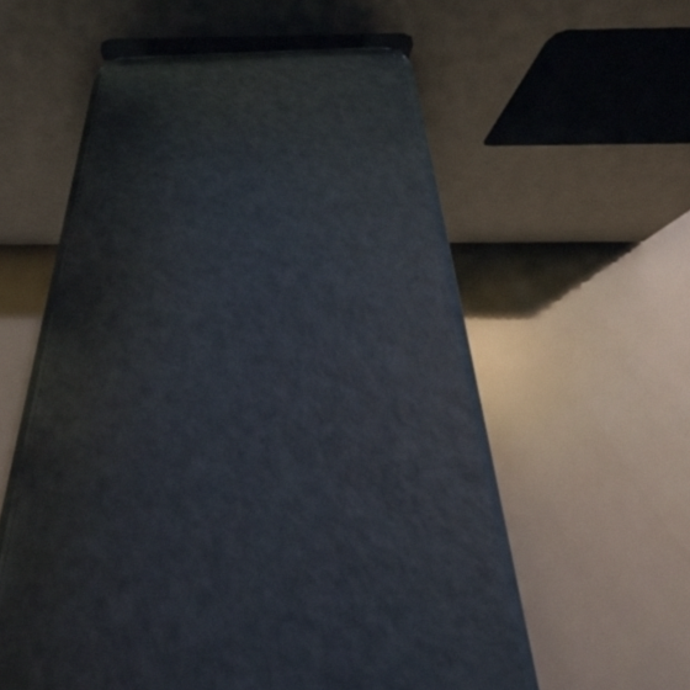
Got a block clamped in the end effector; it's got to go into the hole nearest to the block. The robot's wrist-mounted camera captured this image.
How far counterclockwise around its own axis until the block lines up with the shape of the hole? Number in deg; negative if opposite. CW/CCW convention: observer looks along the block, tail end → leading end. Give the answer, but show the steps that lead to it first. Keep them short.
Across its leading end, its midline runs from [130, 112] to [384, 106]
Matched to the hole, that would run from [129, 110] to [383, 108]
So it's rolled about 2° counterclockwise
Final answer: -2

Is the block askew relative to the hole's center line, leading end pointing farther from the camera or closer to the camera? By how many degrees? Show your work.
If it were straight, the block would be seen about 50° from end-on
It's seen about 47° from end-on
Its tail end leans 50 - 47 = 3° closer to the camera, so its leading end points farther from the camera
Final answer: farther, 3°

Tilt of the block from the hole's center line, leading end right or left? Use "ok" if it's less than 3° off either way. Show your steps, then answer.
Leading end at [255, 109]
50 mm back along its center line: [253, 392]
If it were straight, that would be at [256, 396]
The difference has a component of 3.5 px left
At about 7.43 px/mm, that's 3.5 / 7.43 = 0.5 mm
Its tail end leans asin(0.5 / 50) = 1° that way, so its leading end points right
Final answer: ok

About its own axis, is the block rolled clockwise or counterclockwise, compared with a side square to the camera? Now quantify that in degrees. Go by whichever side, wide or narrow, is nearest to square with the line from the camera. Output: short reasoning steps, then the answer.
Across its leading end, its midline runs from [130, 112] to [384, 106]
Square to the camera, that would run from [129, 109] to [383, 109]
So it's rolled about 2° counterclockwise
Final answer: counterclockwise, 2°

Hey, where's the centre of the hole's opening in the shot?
[255, 100]

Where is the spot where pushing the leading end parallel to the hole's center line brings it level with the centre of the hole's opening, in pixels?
[255, 99]

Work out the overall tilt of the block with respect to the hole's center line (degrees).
3°
